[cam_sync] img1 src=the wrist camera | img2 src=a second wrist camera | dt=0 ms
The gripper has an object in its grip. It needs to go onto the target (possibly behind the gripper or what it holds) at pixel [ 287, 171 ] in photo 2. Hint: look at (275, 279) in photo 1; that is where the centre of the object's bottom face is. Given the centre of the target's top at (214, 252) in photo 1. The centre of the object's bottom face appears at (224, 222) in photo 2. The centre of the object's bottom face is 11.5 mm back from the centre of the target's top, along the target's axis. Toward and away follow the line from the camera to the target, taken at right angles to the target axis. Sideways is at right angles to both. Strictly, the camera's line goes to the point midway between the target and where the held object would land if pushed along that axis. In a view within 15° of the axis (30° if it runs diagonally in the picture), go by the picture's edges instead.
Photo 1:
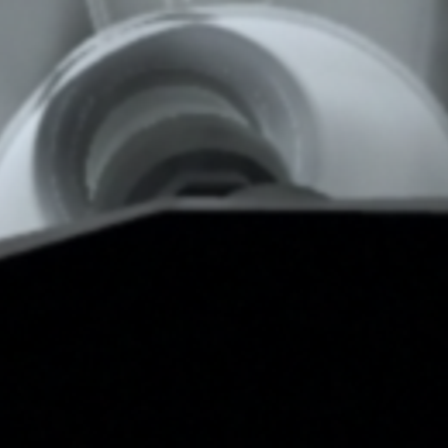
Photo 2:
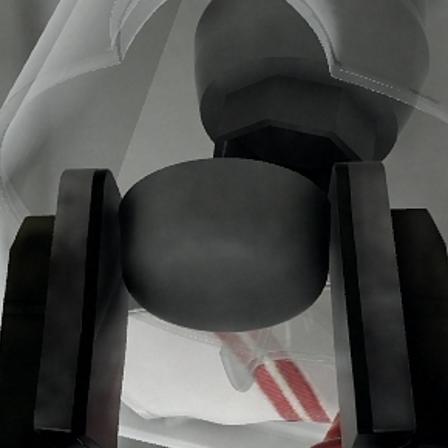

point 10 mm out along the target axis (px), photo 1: (224, 272)
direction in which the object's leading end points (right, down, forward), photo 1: [0.04, -0.10, 0.99]
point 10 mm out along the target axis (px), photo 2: (277, 227)
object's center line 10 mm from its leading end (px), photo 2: (224, 282)
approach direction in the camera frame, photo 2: [0.21, -0.85, 0.48]
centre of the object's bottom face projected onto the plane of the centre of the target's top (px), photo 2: (239, 158)
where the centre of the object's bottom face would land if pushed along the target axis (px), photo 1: (260, 256)

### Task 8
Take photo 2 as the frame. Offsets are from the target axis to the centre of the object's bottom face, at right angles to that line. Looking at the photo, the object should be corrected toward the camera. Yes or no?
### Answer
No

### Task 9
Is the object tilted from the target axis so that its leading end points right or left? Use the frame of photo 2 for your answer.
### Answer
left

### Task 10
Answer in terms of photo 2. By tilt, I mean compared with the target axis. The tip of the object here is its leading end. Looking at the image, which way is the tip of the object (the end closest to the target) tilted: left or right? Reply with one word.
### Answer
left

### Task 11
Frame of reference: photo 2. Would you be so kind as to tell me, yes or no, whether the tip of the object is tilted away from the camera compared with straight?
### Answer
Yes

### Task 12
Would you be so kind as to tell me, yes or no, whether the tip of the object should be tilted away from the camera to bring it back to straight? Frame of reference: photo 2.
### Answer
No
